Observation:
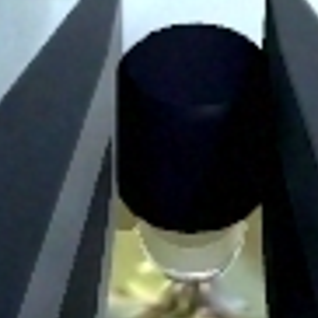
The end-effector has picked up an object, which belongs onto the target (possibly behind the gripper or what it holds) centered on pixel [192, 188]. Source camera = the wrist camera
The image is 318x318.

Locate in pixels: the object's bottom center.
[192, 181]
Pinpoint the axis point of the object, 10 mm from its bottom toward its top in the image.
[195, 97]
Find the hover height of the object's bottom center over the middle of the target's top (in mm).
5 mm
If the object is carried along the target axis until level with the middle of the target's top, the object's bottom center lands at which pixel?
[192, 195]
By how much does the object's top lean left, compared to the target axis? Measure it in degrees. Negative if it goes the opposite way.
-0.8
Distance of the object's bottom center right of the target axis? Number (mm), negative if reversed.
0
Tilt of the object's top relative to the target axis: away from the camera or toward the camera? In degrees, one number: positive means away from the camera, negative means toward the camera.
32.9
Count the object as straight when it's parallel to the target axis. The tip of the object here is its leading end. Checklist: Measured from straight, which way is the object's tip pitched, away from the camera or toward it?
The tip is pitched 32.9° toward the camera.
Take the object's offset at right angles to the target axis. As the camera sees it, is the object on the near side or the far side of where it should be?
the near side
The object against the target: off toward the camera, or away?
toward the camera
